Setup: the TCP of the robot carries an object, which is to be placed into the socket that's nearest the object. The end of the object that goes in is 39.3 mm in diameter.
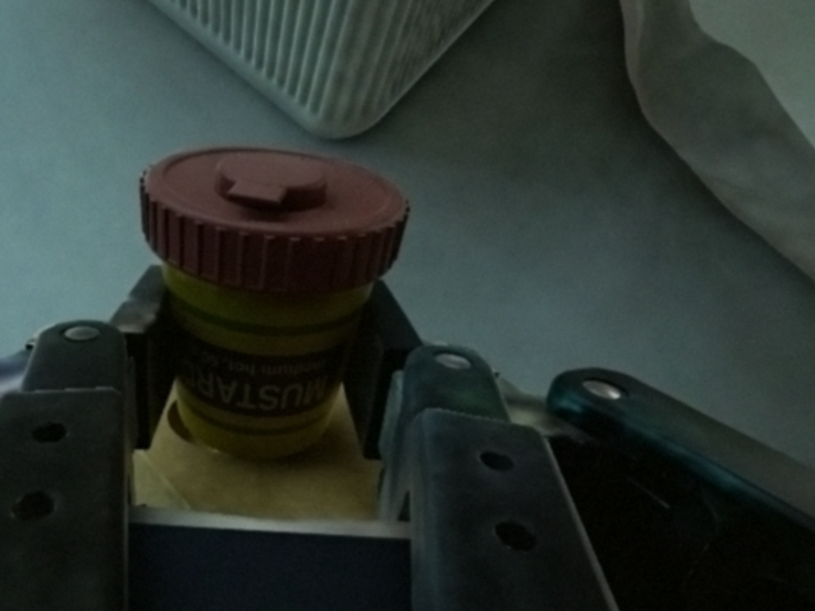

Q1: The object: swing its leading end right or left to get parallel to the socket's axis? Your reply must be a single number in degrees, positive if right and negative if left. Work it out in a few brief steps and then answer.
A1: Leading end at (254, 404)
50 mm back along its center line: (274, 204)
If it were straight, that would be at (270, 191)
The difference has a component of 4.3 px right
At about 5.04 px/mm, that's 4.3 / 5.04 = 0.9 mm
Its back end leans asin(0.9 / 50) = 1° that way, so its leading end points left
=> 1

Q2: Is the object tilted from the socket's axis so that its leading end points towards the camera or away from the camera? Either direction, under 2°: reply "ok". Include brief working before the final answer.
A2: If it were straight, the object would be seen about 63° from end-on
It's seen about 49° from end-on
Its back end leans 63 - 49 = 14° towards the camera, so its leading end points away from the camera
=> away

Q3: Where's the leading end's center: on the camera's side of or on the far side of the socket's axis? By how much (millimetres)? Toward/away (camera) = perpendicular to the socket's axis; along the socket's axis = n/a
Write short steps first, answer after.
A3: Leading end at (254, 404), socket at (245, 414)
Gap along the axis ≈ 6.3 mm
Pushed straight in, it lands at (253, 427)
Its miss has a component of 11.8 px towards the camera
Scale that way ≈ 1.84 px/mm
Offset = 11.8 / 1.84 = 6.4 mm
=> camera's side, 6.4 mm
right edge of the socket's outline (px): (322, 420)
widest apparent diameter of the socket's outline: 156 px
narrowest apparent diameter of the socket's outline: 73 px
